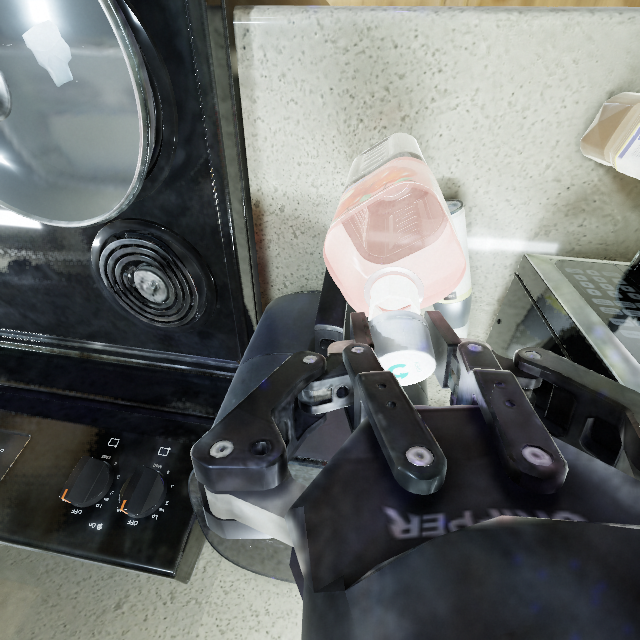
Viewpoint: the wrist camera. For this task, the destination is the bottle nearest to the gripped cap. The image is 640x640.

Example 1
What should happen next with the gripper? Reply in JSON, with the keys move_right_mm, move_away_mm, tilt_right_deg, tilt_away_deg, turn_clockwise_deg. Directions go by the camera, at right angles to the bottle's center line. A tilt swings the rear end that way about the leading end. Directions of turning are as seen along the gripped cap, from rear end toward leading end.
{"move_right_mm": -0.6, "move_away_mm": -3.6, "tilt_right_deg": -7, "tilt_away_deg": -14, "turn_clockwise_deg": 0}
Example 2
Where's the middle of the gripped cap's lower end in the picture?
[395, 330]
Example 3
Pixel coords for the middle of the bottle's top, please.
[393, 316]
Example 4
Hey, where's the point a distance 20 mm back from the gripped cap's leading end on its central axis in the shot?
[401, 364]
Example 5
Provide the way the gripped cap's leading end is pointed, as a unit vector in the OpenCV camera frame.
[0.00, -0.76, 0.66]
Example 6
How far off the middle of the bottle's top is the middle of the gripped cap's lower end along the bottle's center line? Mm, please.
7.0 mm
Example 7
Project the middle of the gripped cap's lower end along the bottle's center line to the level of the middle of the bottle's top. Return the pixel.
[395, 322]
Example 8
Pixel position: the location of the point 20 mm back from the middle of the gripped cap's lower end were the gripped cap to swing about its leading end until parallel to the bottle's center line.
[396, 357]
